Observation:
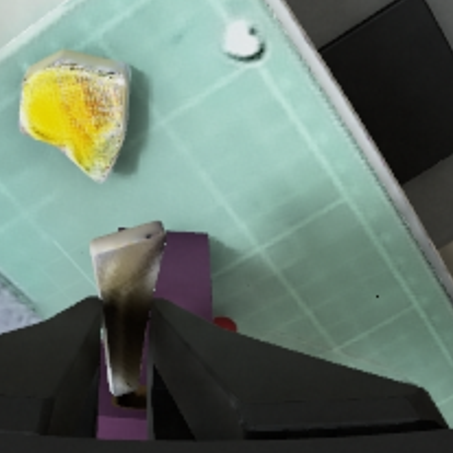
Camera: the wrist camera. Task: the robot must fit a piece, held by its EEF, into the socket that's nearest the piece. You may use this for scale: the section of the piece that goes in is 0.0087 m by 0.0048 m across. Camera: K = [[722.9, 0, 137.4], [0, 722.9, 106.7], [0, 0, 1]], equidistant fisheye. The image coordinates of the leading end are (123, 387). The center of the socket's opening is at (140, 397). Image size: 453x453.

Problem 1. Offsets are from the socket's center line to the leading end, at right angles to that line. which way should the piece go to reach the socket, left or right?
right
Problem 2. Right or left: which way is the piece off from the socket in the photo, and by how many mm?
Left, 3.7 mm
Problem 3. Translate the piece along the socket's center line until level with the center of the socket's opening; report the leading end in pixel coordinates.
(122, 402)
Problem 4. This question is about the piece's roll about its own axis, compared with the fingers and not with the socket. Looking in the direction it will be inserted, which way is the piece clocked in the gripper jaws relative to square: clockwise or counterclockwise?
Counterclockwise
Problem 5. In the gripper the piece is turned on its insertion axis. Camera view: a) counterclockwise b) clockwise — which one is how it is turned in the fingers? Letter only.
a
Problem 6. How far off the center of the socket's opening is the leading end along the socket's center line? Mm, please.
4.7 mm
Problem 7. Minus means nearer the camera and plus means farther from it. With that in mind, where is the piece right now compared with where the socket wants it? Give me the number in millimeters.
-1.8 mm
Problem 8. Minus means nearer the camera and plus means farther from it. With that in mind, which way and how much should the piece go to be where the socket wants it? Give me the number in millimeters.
+1.8 mm
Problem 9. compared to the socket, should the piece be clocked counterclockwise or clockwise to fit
clockwise
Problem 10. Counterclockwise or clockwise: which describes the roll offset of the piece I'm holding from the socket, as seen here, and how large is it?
Counterclockwise, 17.5°.
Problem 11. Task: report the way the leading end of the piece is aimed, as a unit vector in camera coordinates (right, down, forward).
[-0.04, 0.86, 0.50]
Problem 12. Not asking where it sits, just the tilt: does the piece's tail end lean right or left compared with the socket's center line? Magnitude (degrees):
0.2° left
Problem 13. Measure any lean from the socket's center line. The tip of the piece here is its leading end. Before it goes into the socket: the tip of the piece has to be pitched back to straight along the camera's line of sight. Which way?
Toward the lens
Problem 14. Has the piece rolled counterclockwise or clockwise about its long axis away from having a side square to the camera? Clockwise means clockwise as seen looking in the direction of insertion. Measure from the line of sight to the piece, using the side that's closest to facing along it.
counterclockwise
